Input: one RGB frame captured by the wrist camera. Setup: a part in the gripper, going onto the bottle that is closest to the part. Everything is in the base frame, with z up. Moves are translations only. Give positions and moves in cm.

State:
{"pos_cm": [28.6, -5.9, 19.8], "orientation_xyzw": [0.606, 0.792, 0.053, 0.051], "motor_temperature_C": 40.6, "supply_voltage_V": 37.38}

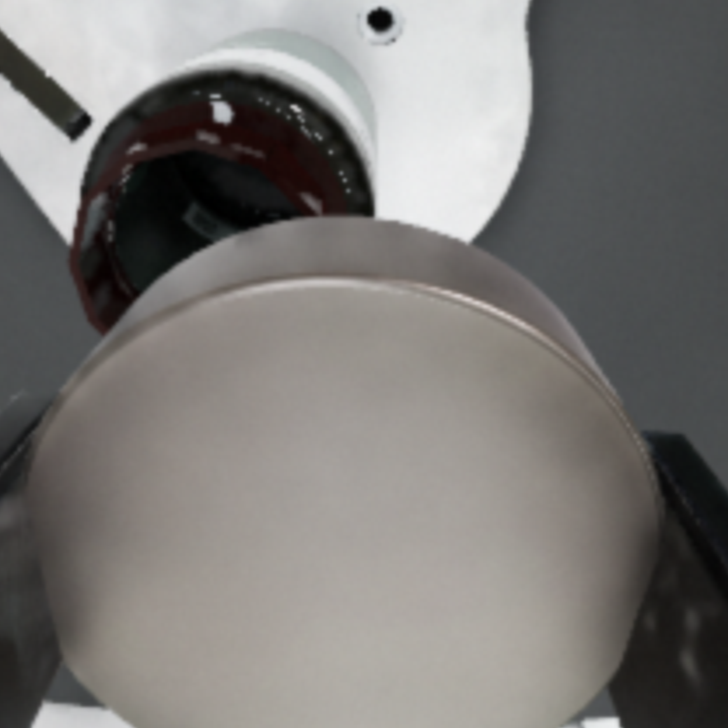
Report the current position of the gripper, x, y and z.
[28.6, -5.9, 19.8]
